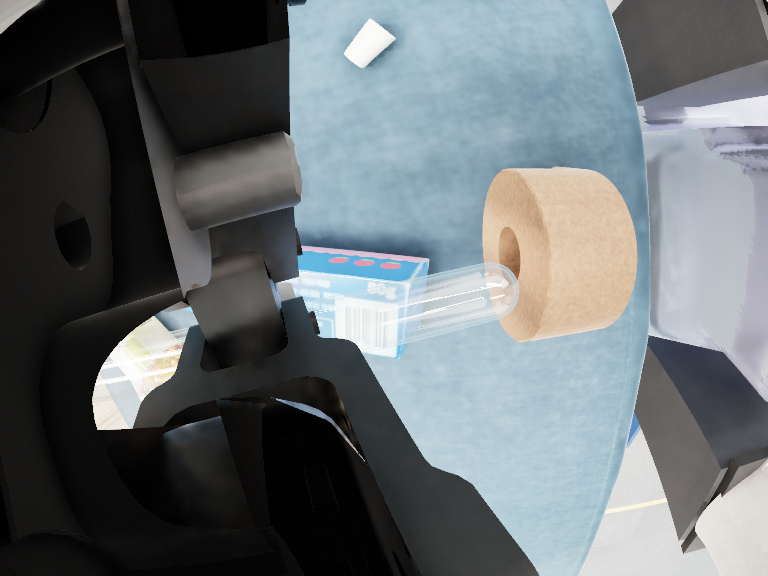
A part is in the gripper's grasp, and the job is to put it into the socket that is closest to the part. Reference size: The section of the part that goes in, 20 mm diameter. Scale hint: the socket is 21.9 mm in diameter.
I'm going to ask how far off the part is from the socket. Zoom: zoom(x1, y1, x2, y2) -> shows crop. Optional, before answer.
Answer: zoom(310, 140, 650, 480)
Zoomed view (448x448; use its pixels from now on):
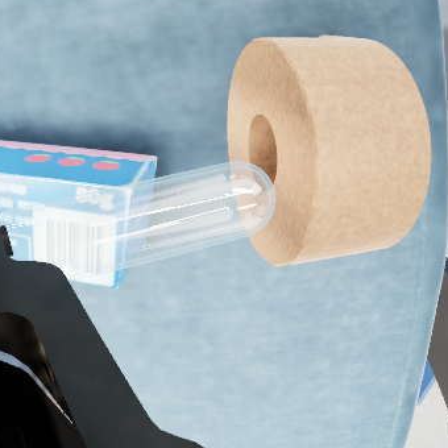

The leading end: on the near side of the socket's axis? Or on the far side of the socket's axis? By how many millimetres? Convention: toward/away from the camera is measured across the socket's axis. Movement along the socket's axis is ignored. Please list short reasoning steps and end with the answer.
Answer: Leading end at [270, 191], socket at [261, 152]
Gap along the axis ≈ 1.1 mm
Pushed straight in, it lands at [273, 191]
Its miss has a component of 8.3 px to the near side
Scale that way ≈ 1.34 px/mm
Offset = 8.3 / 1.34 = 6.2 mm
=> near side, 6.2 mm

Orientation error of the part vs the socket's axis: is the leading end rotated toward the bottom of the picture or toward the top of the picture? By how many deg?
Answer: up, 7°

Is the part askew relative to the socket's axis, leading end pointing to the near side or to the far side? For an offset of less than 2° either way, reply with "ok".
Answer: far side
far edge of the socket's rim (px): [249, 155]
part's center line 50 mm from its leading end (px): [88, 234]
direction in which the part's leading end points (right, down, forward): [0.97, -0.21, 0.13]
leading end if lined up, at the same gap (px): [258, 153]
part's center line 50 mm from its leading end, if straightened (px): [84, 210]
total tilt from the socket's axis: 9°
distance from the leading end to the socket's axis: 12.4 mm
